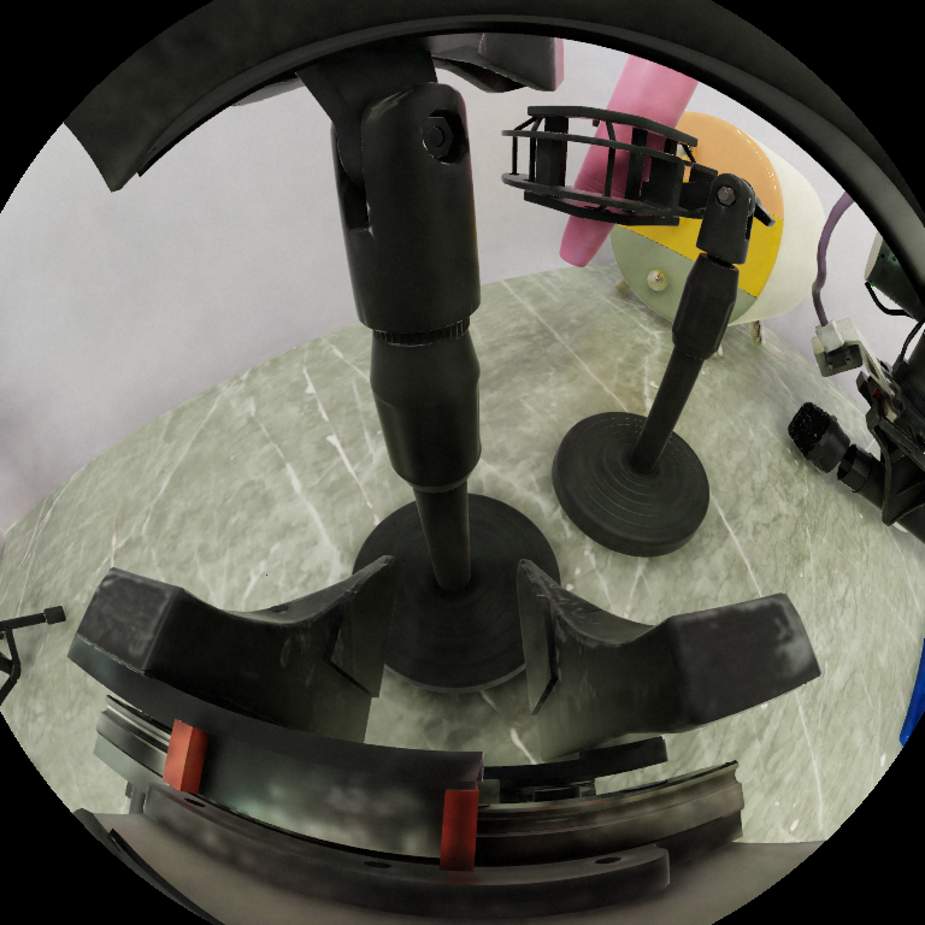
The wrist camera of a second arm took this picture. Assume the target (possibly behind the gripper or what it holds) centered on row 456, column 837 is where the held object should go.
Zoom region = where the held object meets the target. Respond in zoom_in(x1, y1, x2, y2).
zoom_in(790, 390, 920, 520)
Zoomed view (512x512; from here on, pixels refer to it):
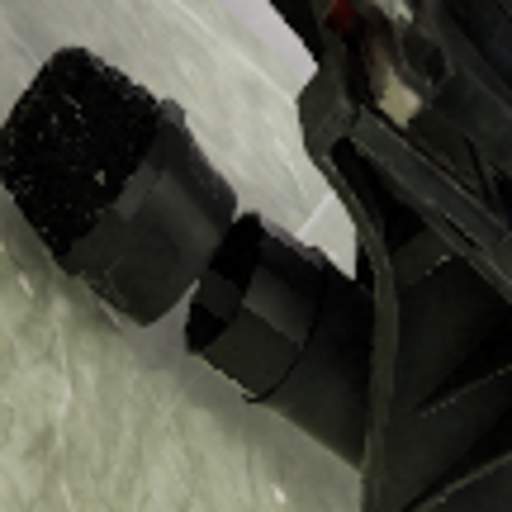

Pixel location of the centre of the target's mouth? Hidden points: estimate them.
(187, 259)

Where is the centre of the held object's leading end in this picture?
(222, 282)

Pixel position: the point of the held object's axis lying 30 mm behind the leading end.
(308, 342)

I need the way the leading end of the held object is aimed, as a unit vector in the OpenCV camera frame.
[-0.72, -0.45, 0.53]

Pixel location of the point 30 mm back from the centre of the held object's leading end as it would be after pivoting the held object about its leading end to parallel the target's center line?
(298, 369)

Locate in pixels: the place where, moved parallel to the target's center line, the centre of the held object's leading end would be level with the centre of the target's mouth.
(195, 253)

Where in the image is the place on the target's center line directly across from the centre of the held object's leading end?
(213, 287)

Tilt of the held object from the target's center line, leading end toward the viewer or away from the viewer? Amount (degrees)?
Toward, 8 degrees

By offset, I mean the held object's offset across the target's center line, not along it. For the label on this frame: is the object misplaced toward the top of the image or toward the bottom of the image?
Top

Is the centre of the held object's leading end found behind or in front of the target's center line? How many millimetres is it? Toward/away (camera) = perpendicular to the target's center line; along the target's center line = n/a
Unclear from this view: somewhere between 14.0 mm in front and 9.0 mm behind. I'd look again from closer, or from another side.
